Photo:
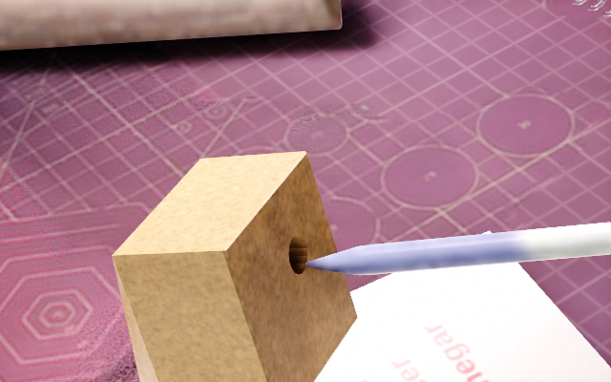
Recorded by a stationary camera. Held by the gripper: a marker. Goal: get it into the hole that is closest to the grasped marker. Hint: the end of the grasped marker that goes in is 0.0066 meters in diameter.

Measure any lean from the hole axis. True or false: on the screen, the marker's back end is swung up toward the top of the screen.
True
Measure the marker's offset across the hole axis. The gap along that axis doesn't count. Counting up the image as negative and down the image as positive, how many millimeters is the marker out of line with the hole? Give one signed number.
+3 mm
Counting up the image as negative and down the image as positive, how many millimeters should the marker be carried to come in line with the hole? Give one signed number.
-3 mm
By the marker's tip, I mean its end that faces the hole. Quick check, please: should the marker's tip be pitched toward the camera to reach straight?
Yes
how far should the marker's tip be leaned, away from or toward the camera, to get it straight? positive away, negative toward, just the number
-2°
